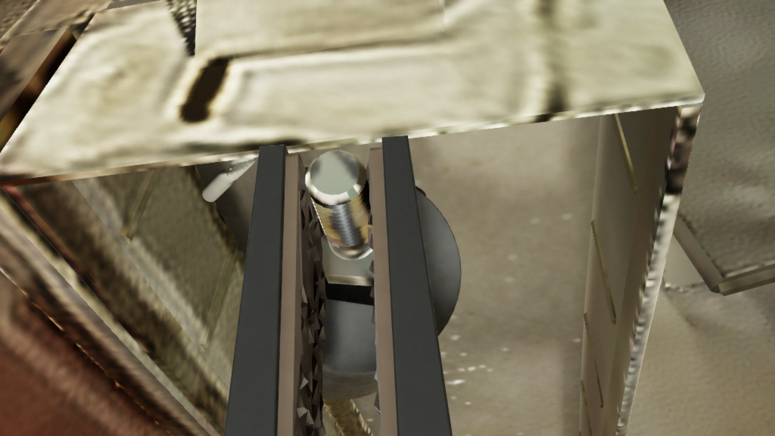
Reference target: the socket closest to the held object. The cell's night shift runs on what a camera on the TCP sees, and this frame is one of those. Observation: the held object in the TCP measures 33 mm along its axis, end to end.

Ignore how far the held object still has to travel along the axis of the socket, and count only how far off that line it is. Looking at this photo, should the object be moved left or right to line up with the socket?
It should be moved right.

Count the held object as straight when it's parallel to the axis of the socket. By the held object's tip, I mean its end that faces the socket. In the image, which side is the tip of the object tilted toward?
Right
